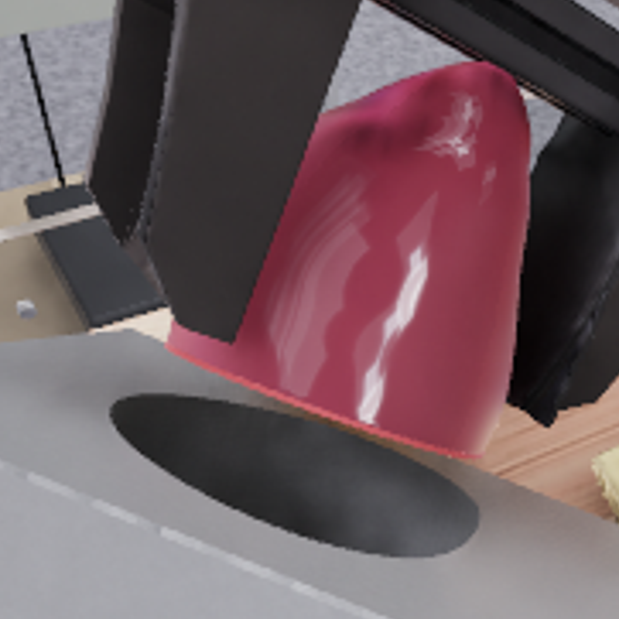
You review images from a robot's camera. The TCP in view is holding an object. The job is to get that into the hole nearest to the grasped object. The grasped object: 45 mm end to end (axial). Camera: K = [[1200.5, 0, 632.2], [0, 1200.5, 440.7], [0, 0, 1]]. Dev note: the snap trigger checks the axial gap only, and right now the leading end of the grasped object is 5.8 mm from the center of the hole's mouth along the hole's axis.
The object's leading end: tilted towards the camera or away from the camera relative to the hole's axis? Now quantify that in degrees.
9 degrees towards

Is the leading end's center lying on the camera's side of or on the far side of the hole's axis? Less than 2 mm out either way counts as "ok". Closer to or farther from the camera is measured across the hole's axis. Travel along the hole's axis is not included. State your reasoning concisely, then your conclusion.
Leading end at x=336, y=406, hole at x=311, y=470
Gap along the axis ≈ 5.8 mm
Pushed straight in, it lands at x=321, y=449
Its miss has a component of 23.6 px away from the camera
Scale that way ≈ 2.31 px/mm
Offset = 23.6 / 2.31 = 10.2 mm
So: far side
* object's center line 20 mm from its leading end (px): x=392, y=252
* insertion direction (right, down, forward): [-0.36, 0.92, 0.17]
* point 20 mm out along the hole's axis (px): x=367, y=308
